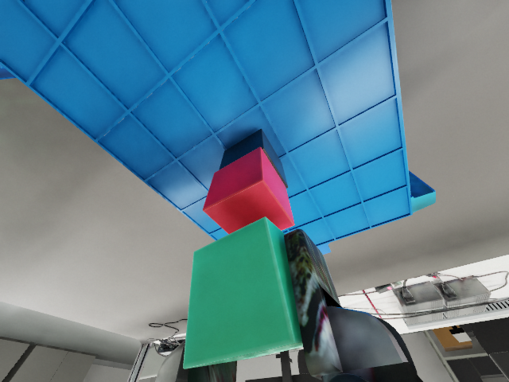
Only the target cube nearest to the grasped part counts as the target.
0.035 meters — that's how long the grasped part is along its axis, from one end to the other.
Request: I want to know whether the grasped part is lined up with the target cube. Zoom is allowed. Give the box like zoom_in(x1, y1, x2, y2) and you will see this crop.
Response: zoom_in(140, 82, 440, 382)
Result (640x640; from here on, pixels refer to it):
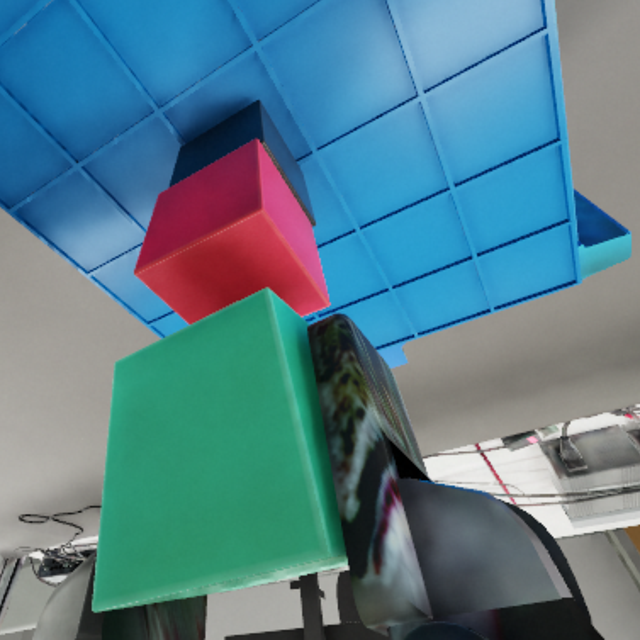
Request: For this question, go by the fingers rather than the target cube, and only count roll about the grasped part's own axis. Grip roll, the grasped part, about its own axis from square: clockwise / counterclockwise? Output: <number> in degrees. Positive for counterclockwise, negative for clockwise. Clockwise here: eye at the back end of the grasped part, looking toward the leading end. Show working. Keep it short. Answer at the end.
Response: Across its leading end, its midline runs from (172, 385) to (311, 324)
Square in the fingers, that would run from (173, 385) to (310, 323)
So it's rolled about 1° clockwise
Final answer: -1
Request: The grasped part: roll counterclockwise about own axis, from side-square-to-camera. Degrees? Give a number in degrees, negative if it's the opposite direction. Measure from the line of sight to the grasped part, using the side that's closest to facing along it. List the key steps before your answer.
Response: Across its leading end, its midline runs from (172, 385) to (311, 324)
Square to the camera, that would run from (153, 370) to (318, 343)
So it's rolled about 30° counterclockwise
Final answer: +30
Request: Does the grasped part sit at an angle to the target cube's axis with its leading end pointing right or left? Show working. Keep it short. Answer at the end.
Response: Leading end at (237, 356)
30 mm back along its center line: (263, 536)
If it were straight, that would be at (235, 533)
The difference has a component of 28.2 px right
At about 6.58 px/mm, that's 28.2 / 6.58 = 4.3 mm
Its back end leans asin(4.3 / 30) = 8° that way, so its leading end points left
Final answer: left
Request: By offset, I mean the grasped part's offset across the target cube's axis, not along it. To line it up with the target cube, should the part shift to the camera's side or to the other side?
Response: the camera's side
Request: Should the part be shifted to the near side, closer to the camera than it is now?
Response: Yes
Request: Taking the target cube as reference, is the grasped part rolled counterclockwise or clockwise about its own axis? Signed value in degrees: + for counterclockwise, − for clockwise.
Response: +2
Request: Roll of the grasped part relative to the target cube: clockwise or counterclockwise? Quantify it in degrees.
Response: 2 deg counterclockwise
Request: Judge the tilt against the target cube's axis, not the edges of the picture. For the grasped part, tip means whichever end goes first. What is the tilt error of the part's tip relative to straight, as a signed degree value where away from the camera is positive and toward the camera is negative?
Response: -8°
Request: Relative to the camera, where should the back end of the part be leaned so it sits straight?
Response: Toward the camera
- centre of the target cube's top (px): (235, 290)
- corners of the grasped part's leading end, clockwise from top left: (113, 361), (267, 285), (343, 352), (217, 403)
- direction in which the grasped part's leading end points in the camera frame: [-0.15, -0.71, 0.69]
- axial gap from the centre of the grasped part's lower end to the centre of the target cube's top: 16.9 mm
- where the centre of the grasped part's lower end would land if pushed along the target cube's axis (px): (237, 296)
